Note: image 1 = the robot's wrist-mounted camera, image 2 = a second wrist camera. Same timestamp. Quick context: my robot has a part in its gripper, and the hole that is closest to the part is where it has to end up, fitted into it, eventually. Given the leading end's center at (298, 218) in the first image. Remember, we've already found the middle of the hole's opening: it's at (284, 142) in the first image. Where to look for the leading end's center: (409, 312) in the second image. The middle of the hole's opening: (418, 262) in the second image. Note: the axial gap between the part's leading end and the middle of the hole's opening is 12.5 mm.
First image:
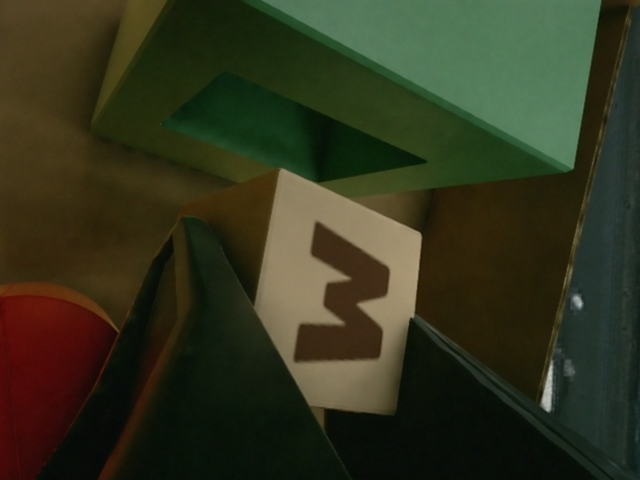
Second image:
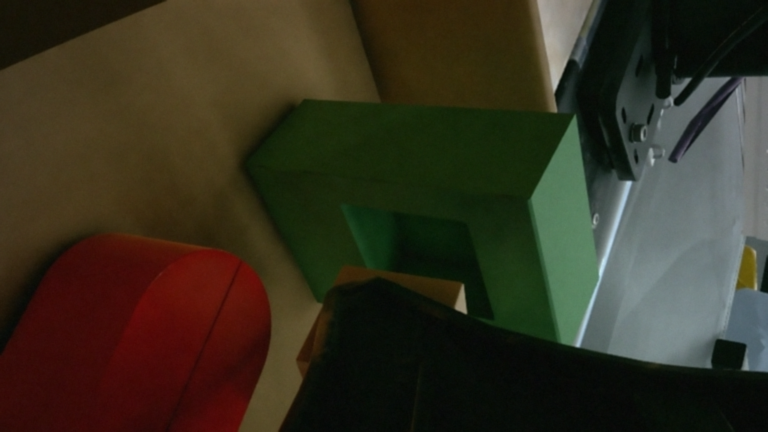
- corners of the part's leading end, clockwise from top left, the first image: (179, 204), (280, 164), (424, 232), (308, 251)
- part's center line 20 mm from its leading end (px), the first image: (278, 334)
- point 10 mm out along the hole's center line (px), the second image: (400, 291)
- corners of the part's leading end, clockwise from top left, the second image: (342, 263), (464, 281), (473, 359), (363, 339)
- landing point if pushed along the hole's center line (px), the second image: (430, 276)
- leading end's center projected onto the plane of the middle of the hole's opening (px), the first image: (314, 149)
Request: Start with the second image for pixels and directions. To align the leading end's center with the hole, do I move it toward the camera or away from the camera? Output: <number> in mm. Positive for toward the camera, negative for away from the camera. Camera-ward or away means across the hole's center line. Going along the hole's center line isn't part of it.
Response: 2
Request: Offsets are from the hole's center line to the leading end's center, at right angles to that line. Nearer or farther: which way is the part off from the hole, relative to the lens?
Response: Farther
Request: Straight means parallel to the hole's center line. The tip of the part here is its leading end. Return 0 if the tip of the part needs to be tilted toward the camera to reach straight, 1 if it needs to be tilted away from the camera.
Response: 0
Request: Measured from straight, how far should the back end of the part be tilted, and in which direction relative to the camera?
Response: 6°, away from the camera
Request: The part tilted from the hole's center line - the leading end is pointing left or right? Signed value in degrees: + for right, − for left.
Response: -7
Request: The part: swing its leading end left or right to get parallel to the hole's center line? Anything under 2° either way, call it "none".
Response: right
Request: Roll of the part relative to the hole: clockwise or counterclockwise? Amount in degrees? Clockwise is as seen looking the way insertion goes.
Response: clockwise, 8°
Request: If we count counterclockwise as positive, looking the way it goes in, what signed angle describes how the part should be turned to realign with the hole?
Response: 8°
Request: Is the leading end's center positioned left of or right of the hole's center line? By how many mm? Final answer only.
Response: right, 5 mm
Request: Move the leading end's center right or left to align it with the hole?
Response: left
